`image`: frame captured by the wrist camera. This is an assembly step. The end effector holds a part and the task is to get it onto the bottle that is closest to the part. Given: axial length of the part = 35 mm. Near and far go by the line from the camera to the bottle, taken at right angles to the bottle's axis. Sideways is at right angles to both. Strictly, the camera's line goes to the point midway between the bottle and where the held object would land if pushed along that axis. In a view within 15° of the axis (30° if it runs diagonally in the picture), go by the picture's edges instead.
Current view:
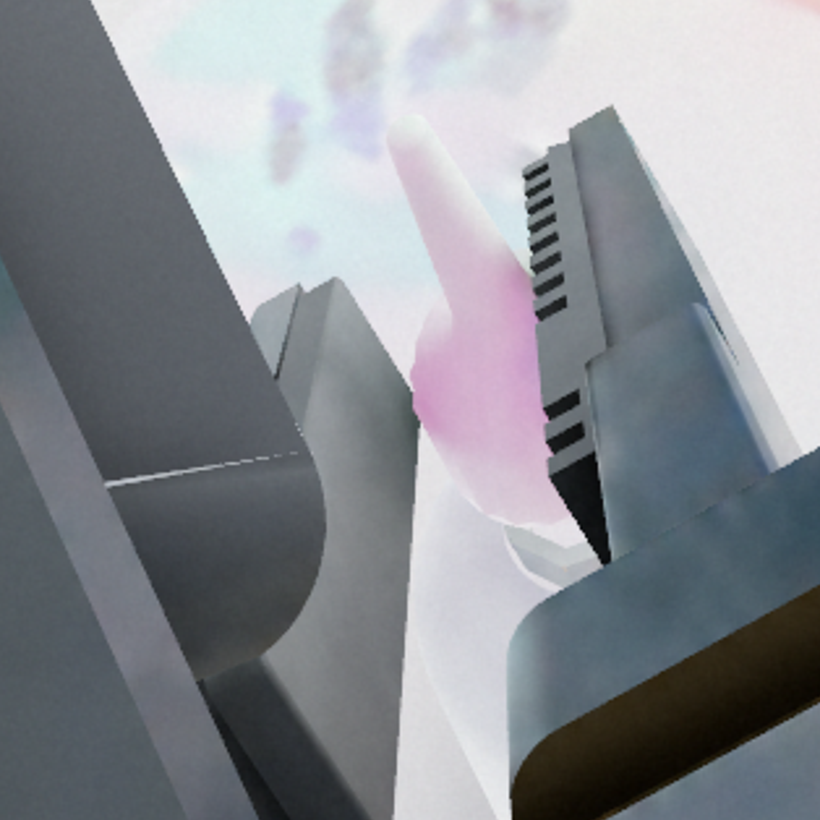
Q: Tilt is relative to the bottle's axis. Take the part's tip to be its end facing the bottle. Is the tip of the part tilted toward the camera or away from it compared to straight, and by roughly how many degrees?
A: Toward the camera, 7°
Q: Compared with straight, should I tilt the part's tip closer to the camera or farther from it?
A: Farther from the camera.
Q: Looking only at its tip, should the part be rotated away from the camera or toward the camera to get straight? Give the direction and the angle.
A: Away from the camera, 7°
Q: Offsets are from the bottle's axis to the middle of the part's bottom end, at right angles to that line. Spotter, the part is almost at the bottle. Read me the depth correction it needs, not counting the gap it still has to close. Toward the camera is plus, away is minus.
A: -2 mm
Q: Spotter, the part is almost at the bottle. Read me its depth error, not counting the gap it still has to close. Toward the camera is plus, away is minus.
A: +2 mm
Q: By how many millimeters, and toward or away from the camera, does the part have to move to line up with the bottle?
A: 2 mm away from the camera.
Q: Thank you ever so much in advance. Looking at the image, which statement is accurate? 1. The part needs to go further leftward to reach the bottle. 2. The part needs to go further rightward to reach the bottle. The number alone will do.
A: 1
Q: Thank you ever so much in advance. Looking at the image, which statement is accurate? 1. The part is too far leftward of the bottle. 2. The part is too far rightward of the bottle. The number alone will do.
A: 2
